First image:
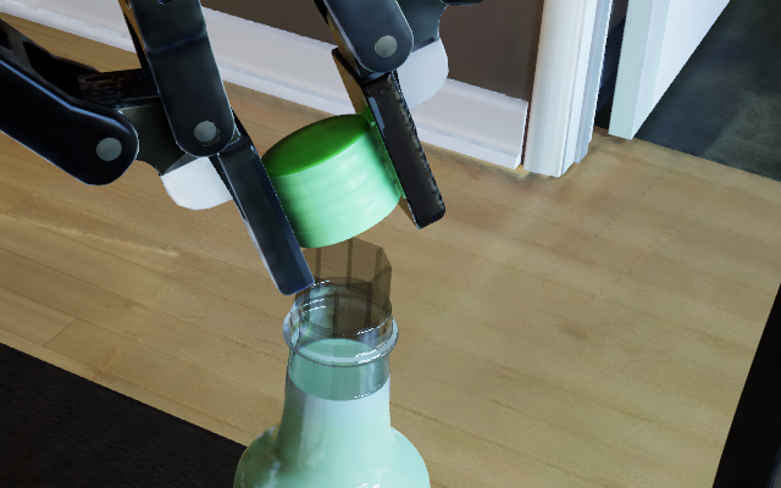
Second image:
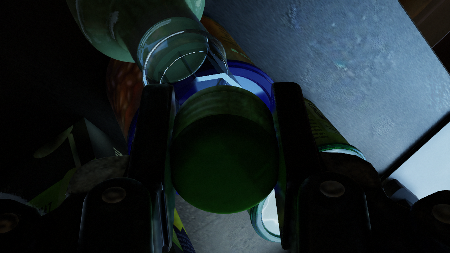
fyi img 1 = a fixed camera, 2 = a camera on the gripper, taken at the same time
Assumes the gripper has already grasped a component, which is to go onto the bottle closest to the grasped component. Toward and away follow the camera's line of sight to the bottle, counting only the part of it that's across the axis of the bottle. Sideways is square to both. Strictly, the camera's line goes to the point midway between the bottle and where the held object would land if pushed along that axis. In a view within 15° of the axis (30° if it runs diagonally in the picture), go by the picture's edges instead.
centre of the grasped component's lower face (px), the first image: x=345, y=215
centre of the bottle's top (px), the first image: x=344, y=261
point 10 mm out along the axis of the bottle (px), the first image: x=346, y=222
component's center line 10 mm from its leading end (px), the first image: x=326, y=174
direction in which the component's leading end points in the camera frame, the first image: [0.38, 0.84, 0.40]
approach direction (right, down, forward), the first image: [-0.06, 0.84, 0.55]
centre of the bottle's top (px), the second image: x=208, y=105
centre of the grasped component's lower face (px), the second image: x=224, y=132
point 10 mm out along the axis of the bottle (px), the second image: x=222, y=127
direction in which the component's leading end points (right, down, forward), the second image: [0.00, -0.42, 0.91]
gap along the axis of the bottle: 11.9 mm
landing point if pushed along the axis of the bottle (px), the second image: x=206, y=105
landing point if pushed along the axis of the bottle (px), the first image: x=342, y=261

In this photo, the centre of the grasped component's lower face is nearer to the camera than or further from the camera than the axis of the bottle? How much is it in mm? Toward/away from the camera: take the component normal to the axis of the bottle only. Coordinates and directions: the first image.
nearer, 0.2 mm

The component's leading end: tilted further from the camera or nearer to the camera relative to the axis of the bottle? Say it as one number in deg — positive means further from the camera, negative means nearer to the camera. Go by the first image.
-8

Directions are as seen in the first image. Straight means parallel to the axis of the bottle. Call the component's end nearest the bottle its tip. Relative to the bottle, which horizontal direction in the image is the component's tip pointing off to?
Right

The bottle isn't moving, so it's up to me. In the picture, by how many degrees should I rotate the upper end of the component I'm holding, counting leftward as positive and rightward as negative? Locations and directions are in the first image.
-26°

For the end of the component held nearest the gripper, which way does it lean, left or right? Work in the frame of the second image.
left

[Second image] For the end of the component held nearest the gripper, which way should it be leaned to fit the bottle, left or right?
right
